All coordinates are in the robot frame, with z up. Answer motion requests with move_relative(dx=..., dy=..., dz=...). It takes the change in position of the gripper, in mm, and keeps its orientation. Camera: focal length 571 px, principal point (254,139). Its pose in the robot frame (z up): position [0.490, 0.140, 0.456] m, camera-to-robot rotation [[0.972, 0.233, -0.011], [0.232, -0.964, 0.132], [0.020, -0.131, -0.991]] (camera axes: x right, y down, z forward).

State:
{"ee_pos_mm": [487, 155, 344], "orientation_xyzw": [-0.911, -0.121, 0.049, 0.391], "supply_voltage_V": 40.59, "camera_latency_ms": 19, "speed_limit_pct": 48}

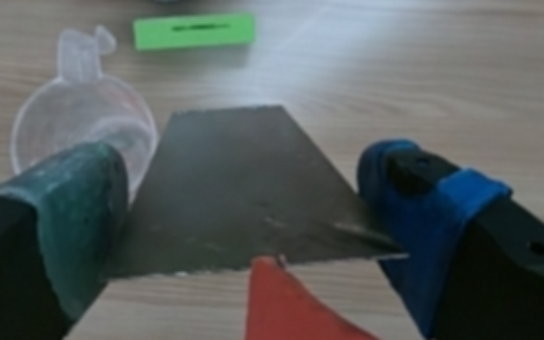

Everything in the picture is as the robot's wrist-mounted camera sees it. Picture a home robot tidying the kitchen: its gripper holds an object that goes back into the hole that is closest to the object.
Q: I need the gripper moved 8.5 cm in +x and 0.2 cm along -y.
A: move_relative(dx=85, dy=-2, dz=0)
